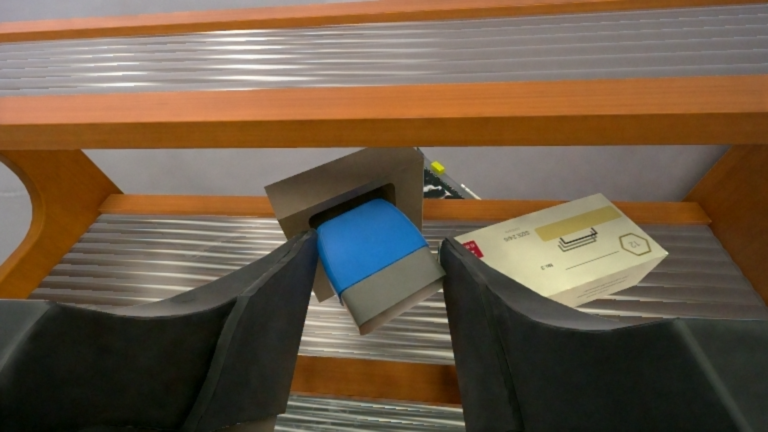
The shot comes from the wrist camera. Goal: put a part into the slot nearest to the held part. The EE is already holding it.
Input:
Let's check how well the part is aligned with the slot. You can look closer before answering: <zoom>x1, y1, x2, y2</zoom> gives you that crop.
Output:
<zoom>260, 130, 460, 330</zoom>
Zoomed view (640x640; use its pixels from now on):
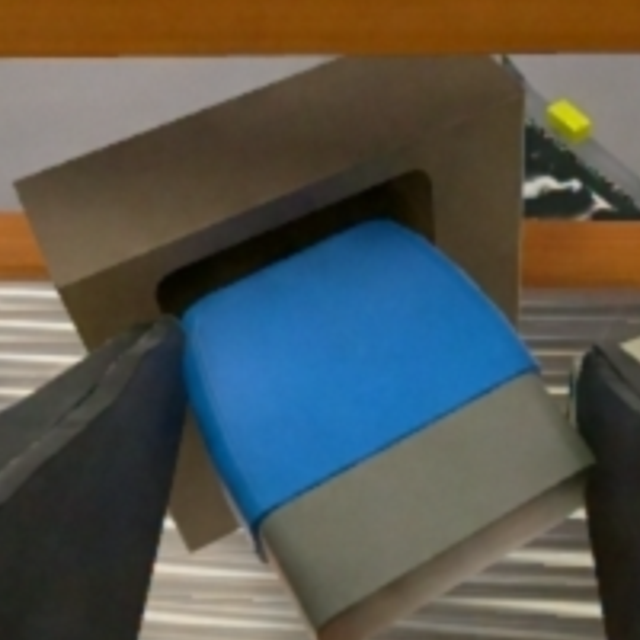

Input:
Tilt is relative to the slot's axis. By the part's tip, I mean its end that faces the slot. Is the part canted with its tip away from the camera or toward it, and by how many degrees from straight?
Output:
Tip toward the camera, 9°

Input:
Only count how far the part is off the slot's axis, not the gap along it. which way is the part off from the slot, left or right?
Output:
left

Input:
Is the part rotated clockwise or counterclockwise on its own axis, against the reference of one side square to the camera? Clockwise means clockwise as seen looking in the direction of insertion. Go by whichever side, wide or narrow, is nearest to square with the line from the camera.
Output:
clockwise

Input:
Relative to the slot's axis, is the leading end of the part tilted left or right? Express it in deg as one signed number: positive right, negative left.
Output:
0

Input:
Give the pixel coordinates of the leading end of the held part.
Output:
(288, 286)

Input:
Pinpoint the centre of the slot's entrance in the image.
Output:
(305, 266)

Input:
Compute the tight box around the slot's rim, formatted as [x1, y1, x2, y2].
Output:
[148, 161, 436, 368]

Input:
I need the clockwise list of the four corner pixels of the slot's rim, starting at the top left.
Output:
(148, 280), (430, 161), (436, 254), (182, 368)

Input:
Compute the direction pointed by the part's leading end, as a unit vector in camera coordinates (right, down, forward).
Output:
[-0.51, -0.72, 0.48]

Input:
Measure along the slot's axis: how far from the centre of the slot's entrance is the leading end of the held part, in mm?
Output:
1.8 mm

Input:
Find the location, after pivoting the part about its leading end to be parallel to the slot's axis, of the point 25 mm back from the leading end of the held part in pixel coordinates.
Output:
(358, 399)

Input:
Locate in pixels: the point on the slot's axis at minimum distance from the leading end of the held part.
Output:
(309, 273)

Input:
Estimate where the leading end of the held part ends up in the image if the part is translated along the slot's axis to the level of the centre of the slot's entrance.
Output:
(283, 279)
